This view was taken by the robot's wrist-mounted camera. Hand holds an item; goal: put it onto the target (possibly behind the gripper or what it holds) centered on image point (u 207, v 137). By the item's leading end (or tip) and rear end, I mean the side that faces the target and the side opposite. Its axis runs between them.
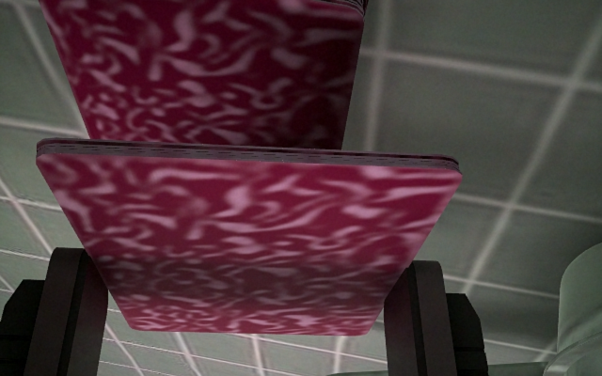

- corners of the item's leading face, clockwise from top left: (30, 133), (465, 153), (361, 327), (130, 321)
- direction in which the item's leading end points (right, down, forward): [0.01, -0.89, 0.45]
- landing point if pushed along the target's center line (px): (279, 145)
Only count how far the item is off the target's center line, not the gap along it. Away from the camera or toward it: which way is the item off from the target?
toward
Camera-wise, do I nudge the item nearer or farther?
farther
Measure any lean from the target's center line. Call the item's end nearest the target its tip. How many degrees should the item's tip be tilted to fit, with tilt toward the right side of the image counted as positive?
11°
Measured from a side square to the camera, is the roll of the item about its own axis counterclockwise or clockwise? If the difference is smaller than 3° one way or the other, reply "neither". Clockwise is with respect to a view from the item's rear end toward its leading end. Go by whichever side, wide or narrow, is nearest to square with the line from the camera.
neither
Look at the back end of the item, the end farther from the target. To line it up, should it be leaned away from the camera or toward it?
Toward it
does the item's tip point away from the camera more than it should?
no
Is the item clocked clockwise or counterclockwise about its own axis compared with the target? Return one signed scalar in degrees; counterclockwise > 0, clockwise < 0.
-2
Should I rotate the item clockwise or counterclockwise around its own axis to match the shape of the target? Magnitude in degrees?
2° counterclockwise
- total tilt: 12°
